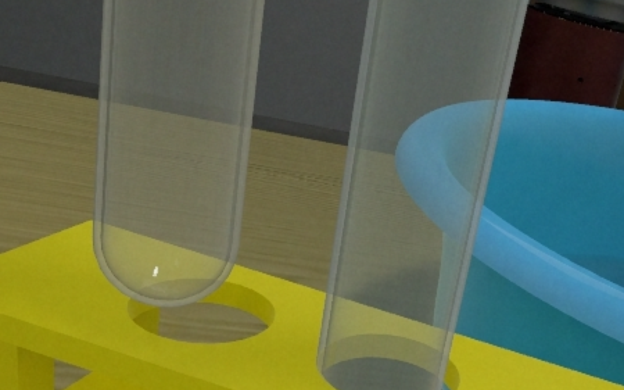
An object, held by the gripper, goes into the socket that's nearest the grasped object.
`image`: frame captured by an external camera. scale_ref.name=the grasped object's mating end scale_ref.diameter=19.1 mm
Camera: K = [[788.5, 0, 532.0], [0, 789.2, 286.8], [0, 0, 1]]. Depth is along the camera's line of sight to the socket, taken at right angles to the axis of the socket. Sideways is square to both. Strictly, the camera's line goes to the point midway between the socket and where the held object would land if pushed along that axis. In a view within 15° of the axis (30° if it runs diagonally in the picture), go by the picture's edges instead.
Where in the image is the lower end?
[163, 302]
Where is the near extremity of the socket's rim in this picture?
[202, 343]
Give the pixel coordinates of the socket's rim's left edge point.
[126, 305]
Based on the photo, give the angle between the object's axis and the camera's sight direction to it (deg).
68.5
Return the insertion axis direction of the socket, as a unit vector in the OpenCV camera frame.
[-0.23, 0.89, 0.39]
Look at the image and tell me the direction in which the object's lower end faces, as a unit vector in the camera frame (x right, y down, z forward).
[-0.21, 0.93, 0.29]
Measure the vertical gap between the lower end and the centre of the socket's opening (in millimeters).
2.4
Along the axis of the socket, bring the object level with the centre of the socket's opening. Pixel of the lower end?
[162, 316]
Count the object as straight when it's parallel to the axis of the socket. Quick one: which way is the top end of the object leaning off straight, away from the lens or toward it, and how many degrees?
Away from the lens, 6.2°
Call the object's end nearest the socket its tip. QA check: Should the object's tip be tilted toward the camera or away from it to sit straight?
The tip should be tilted 6.2° away from the camera.
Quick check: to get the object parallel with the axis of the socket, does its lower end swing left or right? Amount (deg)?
0.7 deg right
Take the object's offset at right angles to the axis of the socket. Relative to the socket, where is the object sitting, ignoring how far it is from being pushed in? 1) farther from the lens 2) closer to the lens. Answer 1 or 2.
2
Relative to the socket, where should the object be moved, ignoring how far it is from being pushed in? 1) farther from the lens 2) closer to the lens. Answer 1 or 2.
1
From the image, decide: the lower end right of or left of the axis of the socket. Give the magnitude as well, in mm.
5.7 mm left
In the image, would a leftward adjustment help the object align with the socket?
No
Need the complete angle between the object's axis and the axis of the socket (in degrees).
6.3
